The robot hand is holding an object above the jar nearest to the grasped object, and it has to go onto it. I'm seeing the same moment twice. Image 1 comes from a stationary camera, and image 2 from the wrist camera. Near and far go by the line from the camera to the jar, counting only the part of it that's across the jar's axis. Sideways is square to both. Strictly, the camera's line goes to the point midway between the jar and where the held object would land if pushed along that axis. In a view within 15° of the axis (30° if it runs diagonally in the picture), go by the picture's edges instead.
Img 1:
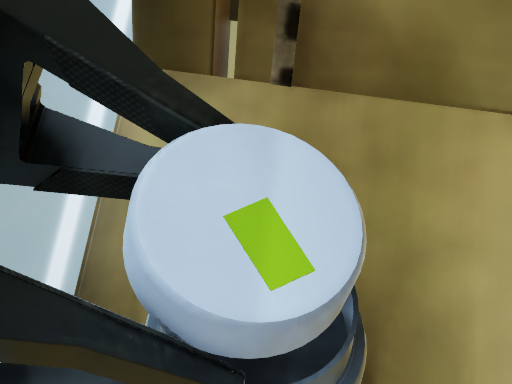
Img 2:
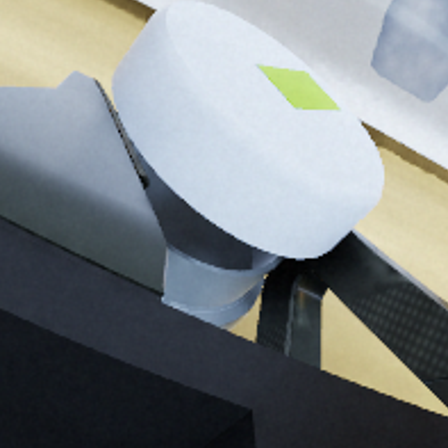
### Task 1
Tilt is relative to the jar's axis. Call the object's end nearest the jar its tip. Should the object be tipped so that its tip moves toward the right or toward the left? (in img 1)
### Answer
Its tip should move toward the right.

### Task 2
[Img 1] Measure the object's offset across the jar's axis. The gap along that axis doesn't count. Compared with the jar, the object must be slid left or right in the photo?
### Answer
Right

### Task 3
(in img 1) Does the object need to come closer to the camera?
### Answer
Yes.

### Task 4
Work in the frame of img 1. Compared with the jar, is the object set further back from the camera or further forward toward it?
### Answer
Further back

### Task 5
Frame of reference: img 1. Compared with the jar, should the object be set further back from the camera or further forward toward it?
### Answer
Further forward

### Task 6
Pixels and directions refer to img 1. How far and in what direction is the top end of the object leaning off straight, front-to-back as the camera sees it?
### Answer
4° toward the camera

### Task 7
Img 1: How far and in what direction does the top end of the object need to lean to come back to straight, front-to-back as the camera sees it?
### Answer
4° away from the camera
